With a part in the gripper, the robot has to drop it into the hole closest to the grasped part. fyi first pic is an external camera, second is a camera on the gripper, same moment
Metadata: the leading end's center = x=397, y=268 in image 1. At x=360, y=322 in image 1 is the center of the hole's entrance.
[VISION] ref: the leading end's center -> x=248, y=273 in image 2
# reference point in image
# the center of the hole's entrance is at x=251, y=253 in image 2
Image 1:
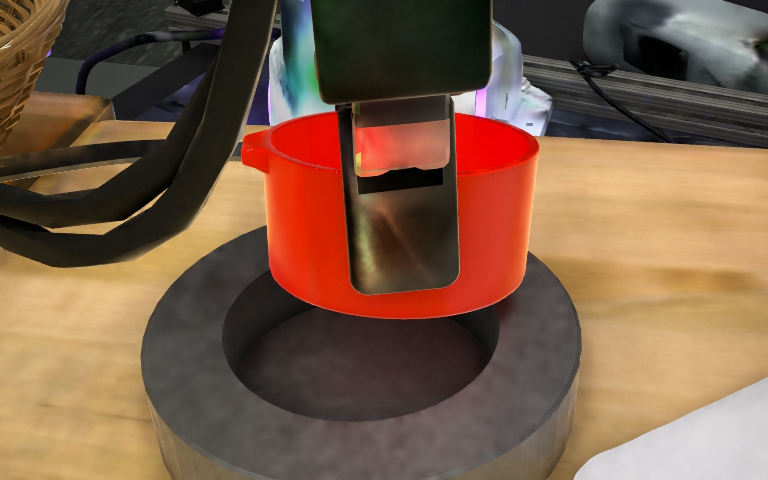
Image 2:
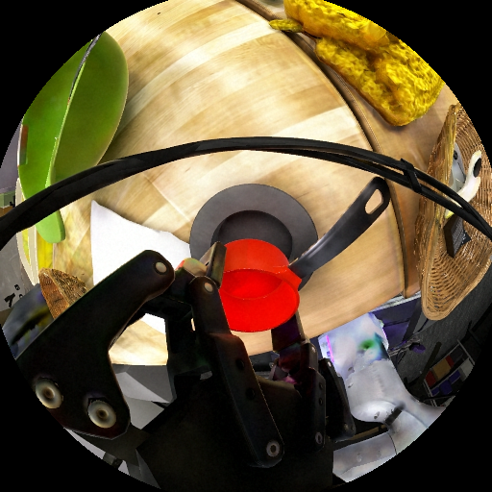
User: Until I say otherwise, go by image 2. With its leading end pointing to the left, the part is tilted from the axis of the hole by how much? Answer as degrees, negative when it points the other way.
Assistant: 10.1

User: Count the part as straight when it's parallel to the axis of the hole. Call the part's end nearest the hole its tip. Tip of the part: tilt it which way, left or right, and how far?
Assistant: 10.1° to the right

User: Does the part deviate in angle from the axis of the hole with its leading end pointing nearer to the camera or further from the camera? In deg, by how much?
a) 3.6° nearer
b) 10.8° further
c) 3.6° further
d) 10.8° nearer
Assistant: d

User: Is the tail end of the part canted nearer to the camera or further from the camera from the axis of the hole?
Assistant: further

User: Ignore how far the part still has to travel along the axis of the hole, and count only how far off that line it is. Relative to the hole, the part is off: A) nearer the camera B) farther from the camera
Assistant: B
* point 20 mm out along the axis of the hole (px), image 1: x=356, y=252
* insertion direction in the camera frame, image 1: [0.03, 0.82, 0.57]
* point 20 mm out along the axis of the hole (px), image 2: x=247, y=264
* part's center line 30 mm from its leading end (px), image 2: x=248, y=305
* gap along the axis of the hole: 8.6 mm
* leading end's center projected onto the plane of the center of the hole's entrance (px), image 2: x=250, y=268
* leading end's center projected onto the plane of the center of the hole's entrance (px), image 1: x=397, y=297
